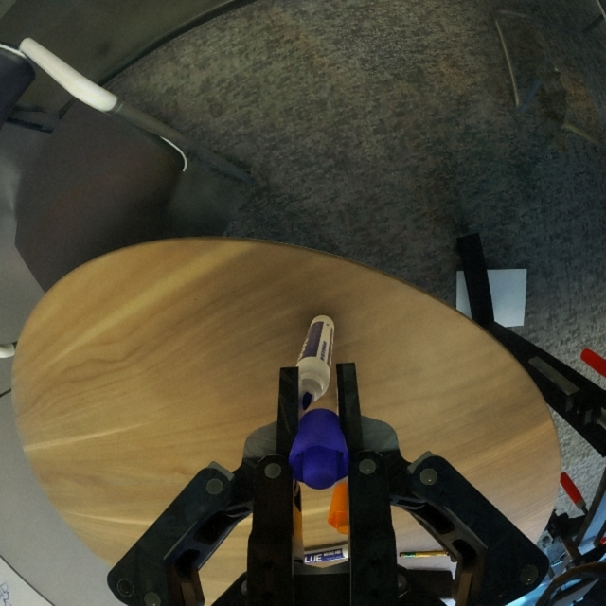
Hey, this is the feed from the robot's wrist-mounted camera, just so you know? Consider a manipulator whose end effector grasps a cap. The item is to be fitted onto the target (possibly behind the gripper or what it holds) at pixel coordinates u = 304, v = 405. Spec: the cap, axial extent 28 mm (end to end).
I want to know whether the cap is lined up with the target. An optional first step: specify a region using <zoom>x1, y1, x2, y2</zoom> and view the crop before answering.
<zoom>250, 380, 360, 490</zoom>
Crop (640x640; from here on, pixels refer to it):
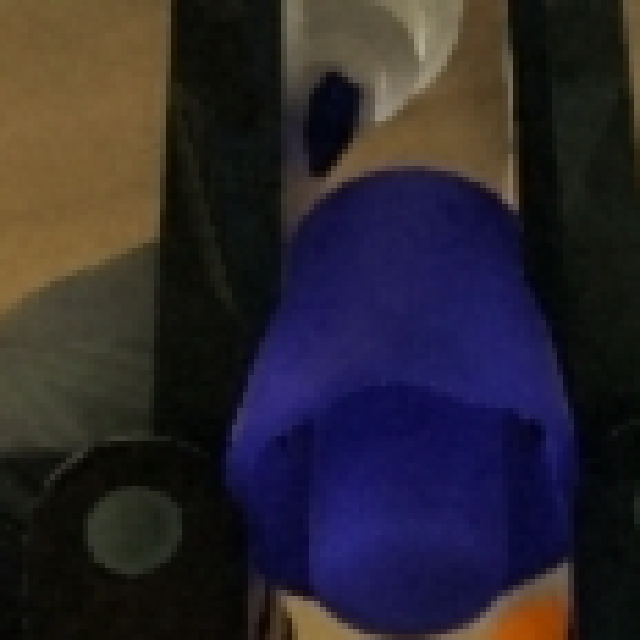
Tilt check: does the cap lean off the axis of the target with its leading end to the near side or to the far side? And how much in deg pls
1° to the far side
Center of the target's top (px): [319, 152]
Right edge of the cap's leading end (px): [533, 281]
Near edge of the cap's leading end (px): [431, 165]
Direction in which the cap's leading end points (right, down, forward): [0.06, -0.21, 0.98]
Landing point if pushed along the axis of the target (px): [423, 175]
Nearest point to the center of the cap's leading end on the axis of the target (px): [298, 242]
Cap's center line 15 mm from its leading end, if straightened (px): [391, 416]
